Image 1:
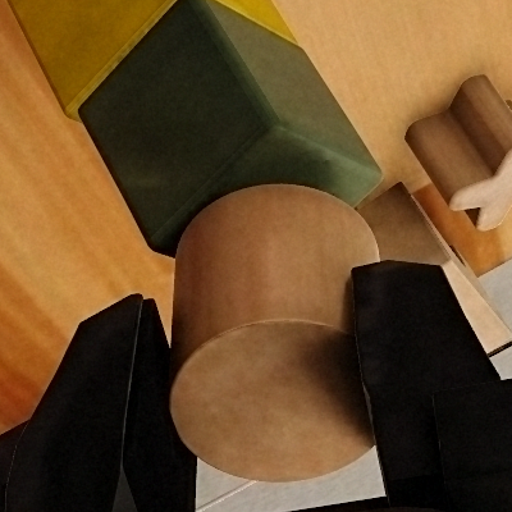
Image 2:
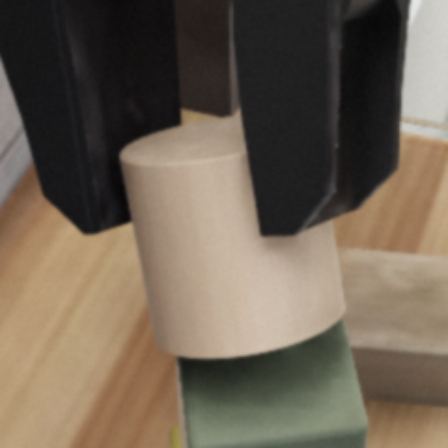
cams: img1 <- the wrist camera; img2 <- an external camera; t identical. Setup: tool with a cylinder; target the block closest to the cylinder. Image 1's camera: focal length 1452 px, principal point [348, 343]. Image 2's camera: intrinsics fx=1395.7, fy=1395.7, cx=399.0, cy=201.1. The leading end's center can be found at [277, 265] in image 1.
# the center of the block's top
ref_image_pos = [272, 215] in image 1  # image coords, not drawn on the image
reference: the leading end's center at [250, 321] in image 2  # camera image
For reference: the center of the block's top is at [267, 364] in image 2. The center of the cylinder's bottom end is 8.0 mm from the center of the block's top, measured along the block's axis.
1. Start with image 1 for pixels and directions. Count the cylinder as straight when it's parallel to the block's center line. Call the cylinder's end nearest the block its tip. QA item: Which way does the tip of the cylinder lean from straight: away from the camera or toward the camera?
The tip leans 24° away from the camera.

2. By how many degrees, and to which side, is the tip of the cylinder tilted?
17° to the right

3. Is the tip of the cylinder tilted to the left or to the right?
The tip is tilted to the right.

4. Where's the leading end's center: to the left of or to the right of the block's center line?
Left

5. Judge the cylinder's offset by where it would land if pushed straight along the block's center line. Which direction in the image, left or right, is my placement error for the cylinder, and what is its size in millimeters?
Left, 2.9 mm
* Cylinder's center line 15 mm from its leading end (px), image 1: [280, 336]
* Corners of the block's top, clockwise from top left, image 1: [146, 254], [277, 125], [391, 179], [268, 292]
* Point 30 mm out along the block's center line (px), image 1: [367, 380]
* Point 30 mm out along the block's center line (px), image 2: [268, 219]
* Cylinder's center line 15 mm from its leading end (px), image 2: [233, 225]
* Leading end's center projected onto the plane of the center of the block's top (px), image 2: [250, 357]
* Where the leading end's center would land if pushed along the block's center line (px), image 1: [253, 223]

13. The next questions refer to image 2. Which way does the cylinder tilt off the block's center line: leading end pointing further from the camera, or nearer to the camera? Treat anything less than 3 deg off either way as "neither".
Nearer

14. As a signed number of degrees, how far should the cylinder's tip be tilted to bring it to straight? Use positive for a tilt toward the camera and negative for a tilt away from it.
-27°
